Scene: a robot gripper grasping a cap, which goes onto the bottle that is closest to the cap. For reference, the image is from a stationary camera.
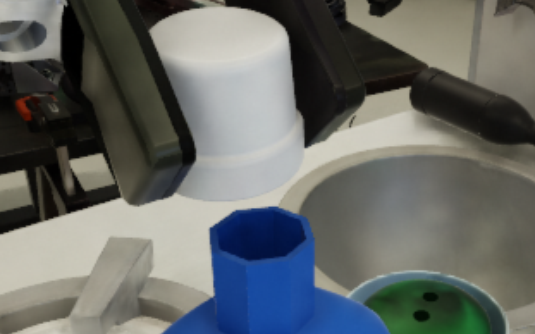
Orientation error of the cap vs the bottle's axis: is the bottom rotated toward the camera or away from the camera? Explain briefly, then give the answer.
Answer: If it were straight, the cap would be seen about 62° from end-on
It's seen about 55° from end-on
Its upper end leans 62 - 55 = 7° toward the camera, so its bottom points away from the camera
Final answer: Away
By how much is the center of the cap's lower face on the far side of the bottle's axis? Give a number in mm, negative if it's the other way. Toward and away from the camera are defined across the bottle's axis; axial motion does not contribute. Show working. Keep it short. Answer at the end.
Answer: Bottom at (228, 156), bottle at (261, 234)
Gap along the axis ≈ 19.7 mm
Pushed straight on, it lands at (234, 250)
Its miss has a component of 14.9 px toward the camera
Scale that way ≈ 3.07 px/mm
Offset = 14.9 / 3.07 = 4.9 mm
Final answer: -4.9
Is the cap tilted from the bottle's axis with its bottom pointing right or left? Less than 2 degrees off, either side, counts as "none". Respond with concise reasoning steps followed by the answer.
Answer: Bottom at (228, 156)
20 mm back along its center line: (218, 50)
If it were straight, that would be at (222, 44)
The difference has a component of 3.4 px left
At about 6.63 px/mm, that's 3.4 / 6.63 = 0.5 mm
Its upper end leans asin(0.5 / 20) = 1° that way, so its bottom points right
Final answer: none
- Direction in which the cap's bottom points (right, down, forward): [-0.08, 0.81, 0.58]
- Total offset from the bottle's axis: 7.0 mm
